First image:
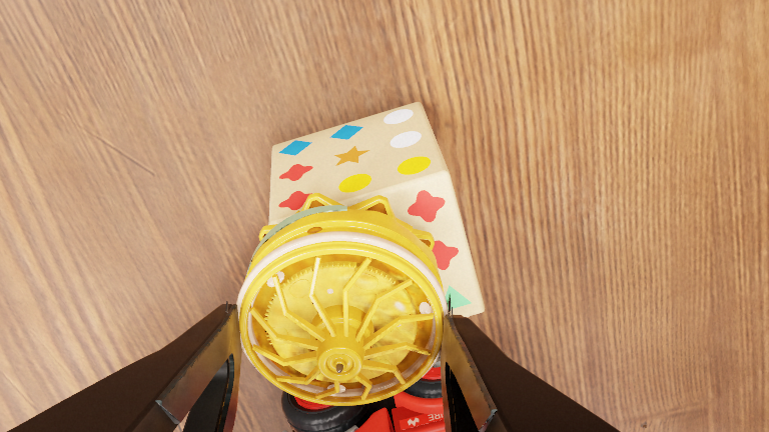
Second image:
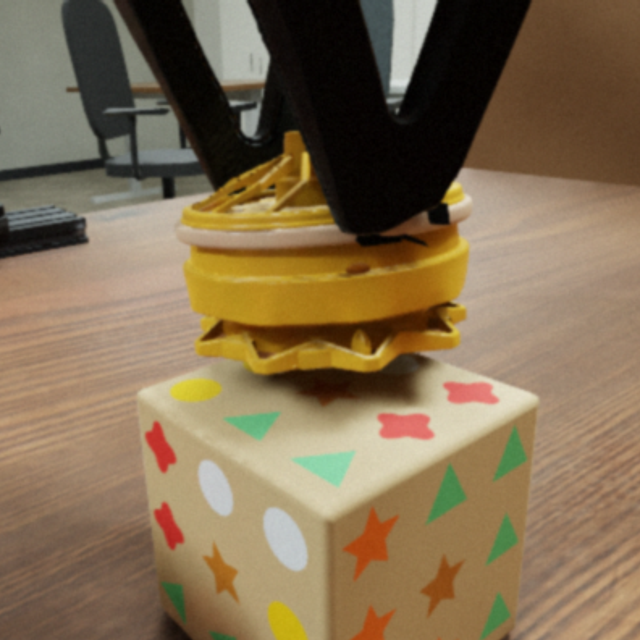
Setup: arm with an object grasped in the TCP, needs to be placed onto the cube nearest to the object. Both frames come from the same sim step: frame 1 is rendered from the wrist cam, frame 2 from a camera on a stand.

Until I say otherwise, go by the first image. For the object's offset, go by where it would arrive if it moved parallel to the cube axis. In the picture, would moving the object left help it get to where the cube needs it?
No
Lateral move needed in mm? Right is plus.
10.1 mm
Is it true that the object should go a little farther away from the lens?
Yes
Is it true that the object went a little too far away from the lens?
No
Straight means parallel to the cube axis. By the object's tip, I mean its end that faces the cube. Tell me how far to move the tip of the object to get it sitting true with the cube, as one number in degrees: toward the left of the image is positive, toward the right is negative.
6°
